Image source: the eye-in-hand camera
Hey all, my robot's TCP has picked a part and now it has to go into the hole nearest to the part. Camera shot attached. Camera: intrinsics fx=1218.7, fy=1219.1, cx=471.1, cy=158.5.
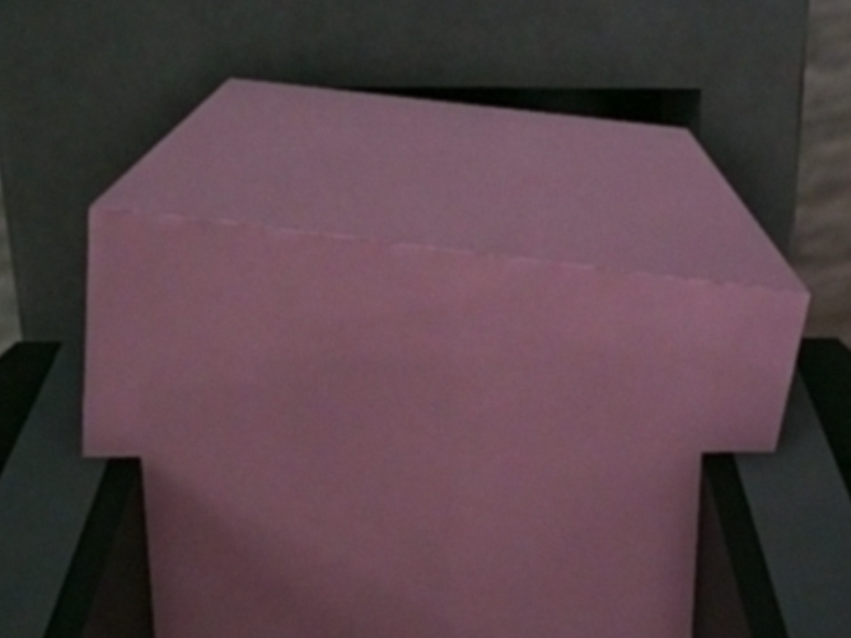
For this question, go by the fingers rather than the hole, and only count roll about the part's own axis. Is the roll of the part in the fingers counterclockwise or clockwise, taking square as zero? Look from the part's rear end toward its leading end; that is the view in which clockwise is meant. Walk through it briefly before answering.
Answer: Across its leading end, its midline runs from (216, 299) to (658, 343)
Square in the fingers, that would run from (216, 322) to (660, 320)
So it's rolled about 6° clockwise
Answer: clockwise
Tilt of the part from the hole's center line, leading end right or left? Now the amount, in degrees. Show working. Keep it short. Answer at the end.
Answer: Leading end at (438, 321)
30 mm back along its center line: (431, 532)
If it were straight, that would be at (422, 548)
The difference has a component of 8.2 px right
At about 18.1 px/mm, that's 8.2 / 18.1 = 0.5 mm
Its rear end leans asin(0.5 / 30) = 1° that way, so its leading end points left
Answer: left, 1°
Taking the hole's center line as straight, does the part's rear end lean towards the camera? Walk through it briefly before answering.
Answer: Leading end at (438, 321)
30 mm back along its center line: (431, 532)
If it were straight, that would be at (422, 548)
The difference has a component of 15.7 px towards the camera
At about 15.67 px/mm, that's 15.7 / 15.67 = 1.0 mm
Its rear end leans asin(1.0 / 30) = 2° that way, so its leading end points away from the camera
Answer: yes
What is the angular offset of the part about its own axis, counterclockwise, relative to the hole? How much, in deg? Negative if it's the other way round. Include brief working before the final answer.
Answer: Across its leading end, its midline runs from (216, 299) to (658, 343)
Matched to the hole, that would run from (216, 325) to (660, 317)
So it's rolled about 7° clockwise
Answer: -7
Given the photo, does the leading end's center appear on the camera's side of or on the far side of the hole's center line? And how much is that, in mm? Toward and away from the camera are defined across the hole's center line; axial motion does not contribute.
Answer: camera's side, 0.7 mm
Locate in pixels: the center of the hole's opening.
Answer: (473, 307)
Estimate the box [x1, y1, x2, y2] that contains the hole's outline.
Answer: [232, 82, 707, 508]
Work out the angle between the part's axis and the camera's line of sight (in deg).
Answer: 23°
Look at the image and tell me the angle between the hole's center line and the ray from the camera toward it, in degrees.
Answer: 24°
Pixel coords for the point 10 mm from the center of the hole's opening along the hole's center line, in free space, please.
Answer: (473, 361)
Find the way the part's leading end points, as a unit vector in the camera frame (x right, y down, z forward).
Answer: [-0.01, -0.26, 0.97]
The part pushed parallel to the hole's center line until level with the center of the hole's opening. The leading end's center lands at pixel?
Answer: (440, 298)
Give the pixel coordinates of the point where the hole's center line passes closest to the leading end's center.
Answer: (473, 330)
